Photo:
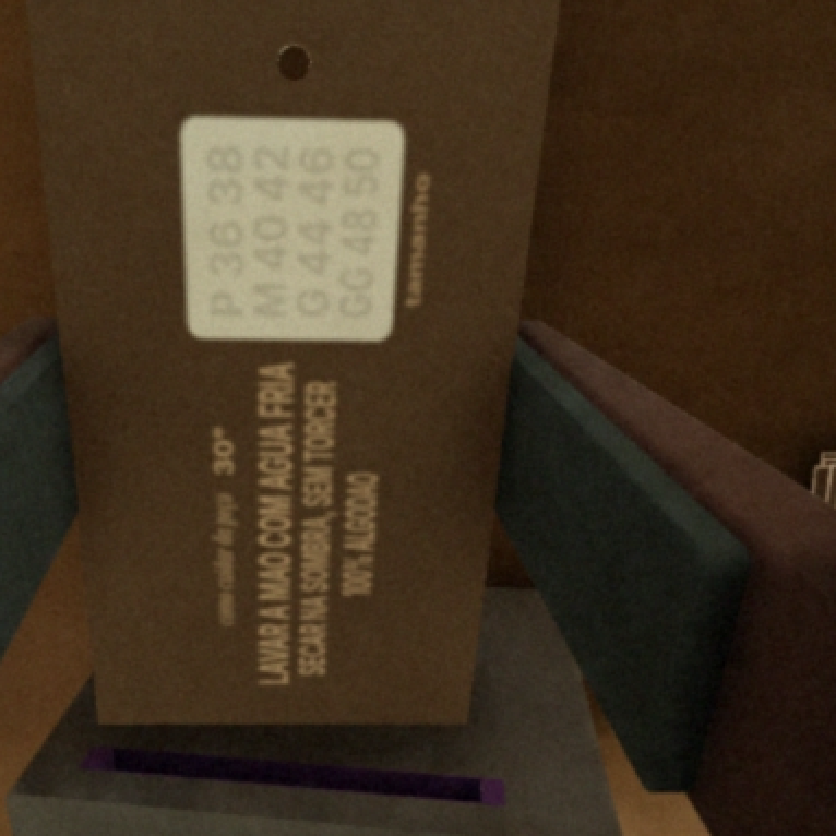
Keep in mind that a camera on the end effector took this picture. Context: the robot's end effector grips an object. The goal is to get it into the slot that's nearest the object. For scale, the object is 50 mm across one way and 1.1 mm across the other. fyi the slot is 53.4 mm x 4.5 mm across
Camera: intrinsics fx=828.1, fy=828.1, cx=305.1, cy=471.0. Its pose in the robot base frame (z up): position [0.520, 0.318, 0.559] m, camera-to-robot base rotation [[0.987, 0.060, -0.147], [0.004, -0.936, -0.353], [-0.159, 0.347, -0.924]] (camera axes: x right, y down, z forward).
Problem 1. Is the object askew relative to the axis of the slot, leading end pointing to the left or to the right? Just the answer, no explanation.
left

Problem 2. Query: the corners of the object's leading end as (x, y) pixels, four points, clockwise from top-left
[99, 718], [465, 718], [467, 723], [98, 724]

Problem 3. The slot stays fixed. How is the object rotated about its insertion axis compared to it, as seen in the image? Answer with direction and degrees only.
counterclockwise 11 degrees

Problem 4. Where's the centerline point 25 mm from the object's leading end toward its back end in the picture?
[286, 561]

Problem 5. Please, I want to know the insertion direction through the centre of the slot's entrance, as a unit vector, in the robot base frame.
[0.04, -1.00, 0.00]

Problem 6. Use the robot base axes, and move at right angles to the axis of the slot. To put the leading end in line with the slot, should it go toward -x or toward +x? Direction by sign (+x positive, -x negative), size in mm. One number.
0.0

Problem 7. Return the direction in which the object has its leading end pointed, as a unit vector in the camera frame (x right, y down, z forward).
[-0.02, 0.91, 0.41]

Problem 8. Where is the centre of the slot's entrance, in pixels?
[286, 773]

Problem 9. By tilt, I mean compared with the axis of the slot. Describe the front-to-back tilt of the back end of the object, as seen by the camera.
Leaning toward the camera

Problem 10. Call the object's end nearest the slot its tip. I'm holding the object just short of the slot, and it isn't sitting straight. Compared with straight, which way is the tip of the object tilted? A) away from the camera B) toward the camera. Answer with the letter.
A

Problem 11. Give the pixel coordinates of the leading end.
[284, 721]

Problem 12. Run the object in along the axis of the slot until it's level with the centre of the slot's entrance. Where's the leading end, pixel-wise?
[286, 774]

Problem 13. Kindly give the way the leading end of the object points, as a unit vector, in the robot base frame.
[-0.03, -1.00, -0.05]

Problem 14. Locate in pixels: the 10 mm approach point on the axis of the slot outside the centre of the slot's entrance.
[283, 714]

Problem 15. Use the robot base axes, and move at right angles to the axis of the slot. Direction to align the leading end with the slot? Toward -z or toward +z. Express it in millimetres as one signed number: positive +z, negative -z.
-0.1

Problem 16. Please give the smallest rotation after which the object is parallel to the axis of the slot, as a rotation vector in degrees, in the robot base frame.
[-3, 0, 4]

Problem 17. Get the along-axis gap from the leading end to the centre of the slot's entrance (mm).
8.9
